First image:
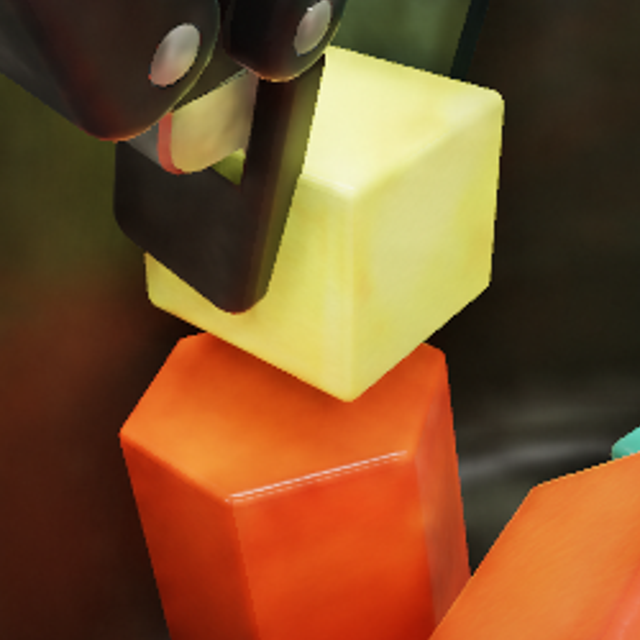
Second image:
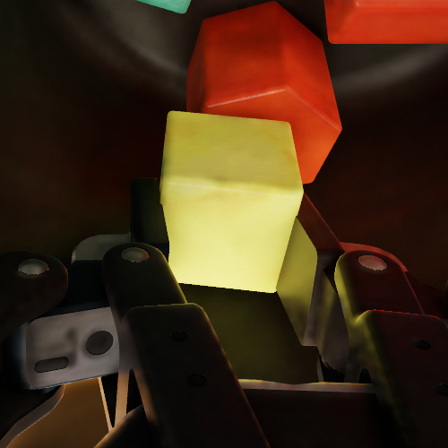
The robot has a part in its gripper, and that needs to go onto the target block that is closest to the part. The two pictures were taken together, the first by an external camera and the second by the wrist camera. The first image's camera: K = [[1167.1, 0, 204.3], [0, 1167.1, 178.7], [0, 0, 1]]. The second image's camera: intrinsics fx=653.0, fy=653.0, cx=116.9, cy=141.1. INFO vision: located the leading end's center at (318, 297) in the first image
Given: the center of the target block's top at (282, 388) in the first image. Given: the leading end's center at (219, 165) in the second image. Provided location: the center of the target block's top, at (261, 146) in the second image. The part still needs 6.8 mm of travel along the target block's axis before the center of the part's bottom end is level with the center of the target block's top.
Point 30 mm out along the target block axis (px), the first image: (243, 171)
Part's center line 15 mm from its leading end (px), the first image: (317, 196)
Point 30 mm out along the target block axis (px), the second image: (270, 235)
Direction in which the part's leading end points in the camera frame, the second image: [0.10, -0.58, 0.81]
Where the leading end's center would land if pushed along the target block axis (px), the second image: (219, 147)
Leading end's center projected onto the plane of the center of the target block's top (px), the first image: (325, 341)
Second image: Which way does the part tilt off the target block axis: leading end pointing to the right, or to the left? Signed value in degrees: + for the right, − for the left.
-1
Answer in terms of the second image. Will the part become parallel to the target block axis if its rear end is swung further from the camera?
Yes
